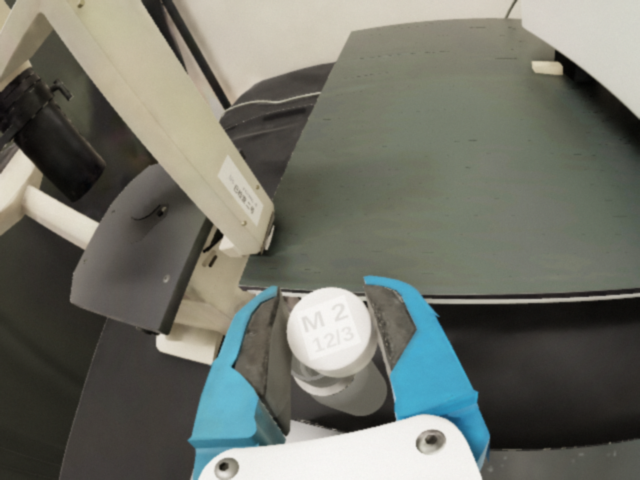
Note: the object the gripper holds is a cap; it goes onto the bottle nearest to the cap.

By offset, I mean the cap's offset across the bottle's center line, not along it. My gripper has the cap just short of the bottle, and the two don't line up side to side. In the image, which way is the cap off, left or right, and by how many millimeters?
Right, 18.6 mm

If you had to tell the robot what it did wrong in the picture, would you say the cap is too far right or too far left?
I'd say it's too far right.

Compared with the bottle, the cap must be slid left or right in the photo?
Left

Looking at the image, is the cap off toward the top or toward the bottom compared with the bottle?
It's off toward the top of the image.

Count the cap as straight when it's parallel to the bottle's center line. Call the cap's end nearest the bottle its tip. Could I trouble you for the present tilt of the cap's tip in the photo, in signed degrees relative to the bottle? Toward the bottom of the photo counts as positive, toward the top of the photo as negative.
-6.9°

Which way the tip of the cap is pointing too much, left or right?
It points too much to the left.

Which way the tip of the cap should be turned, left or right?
It should be turned to the right.
